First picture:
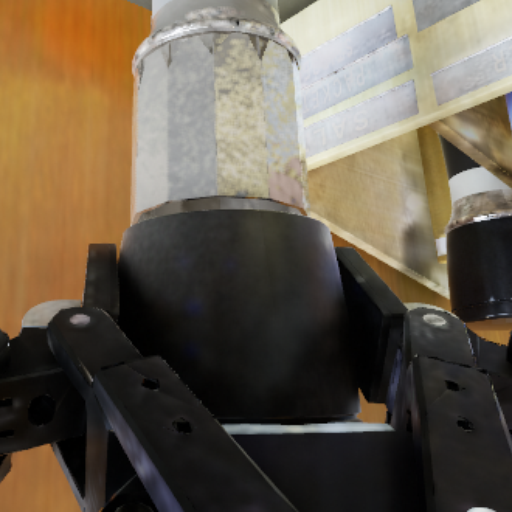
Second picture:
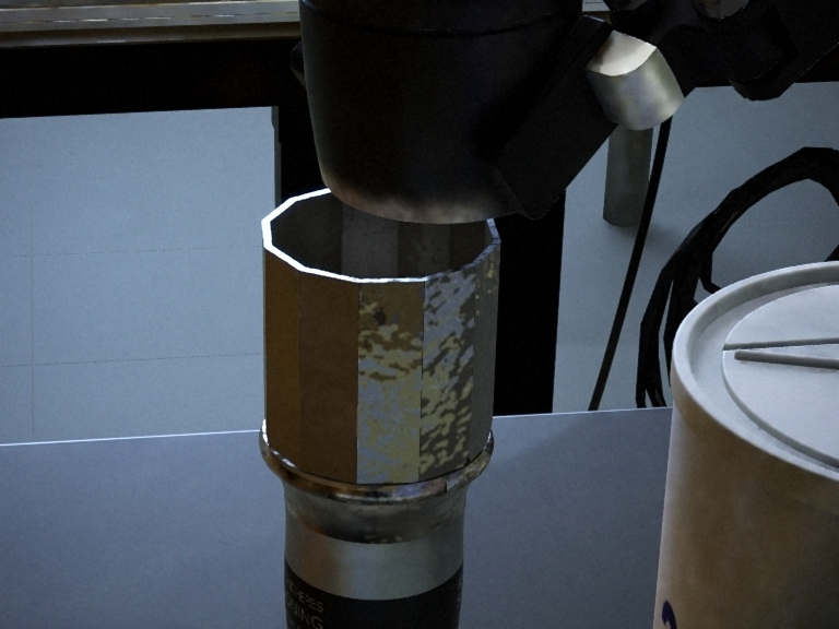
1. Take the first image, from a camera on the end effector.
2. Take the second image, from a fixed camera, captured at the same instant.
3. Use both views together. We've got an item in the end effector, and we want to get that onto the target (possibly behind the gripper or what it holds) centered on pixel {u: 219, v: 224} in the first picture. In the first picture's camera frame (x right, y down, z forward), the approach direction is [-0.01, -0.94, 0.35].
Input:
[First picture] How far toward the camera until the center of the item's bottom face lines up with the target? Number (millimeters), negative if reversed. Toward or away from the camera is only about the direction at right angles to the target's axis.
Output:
-18.3
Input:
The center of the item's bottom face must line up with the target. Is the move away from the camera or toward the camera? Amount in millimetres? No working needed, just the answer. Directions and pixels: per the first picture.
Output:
18.3 mm away
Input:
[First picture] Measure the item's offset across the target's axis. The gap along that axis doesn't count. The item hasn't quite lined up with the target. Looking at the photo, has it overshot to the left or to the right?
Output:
It has overshot to the right.
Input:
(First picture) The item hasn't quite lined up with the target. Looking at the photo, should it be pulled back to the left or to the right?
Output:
It should be pulled back to the left.
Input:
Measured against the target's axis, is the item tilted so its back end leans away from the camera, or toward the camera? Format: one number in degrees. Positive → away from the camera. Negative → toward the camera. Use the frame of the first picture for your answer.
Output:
3
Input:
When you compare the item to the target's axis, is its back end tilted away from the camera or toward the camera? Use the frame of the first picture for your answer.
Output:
away
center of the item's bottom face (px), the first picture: (224, 233)
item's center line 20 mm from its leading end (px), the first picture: (227, 314)
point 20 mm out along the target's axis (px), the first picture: (222, 296)
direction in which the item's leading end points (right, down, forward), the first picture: [-0.01, -0.96, 0.29]
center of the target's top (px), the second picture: (381, 230)
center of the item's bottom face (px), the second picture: (441, 173)
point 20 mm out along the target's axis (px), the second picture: (383, 141)
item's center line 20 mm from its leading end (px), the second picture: (440, 86)
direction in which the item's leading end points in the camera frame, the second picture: [0.01, 0.87, 0.49]
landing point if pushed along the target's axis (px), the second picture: (439, 205)
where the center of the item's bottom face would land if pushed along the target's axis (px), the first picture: (223, 204)
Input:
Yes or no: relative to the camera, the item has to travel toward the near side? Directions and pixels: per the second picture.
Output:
Yes
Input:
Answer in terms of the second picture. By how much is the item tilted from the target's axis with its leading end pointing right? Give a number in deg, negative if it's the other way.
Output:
2
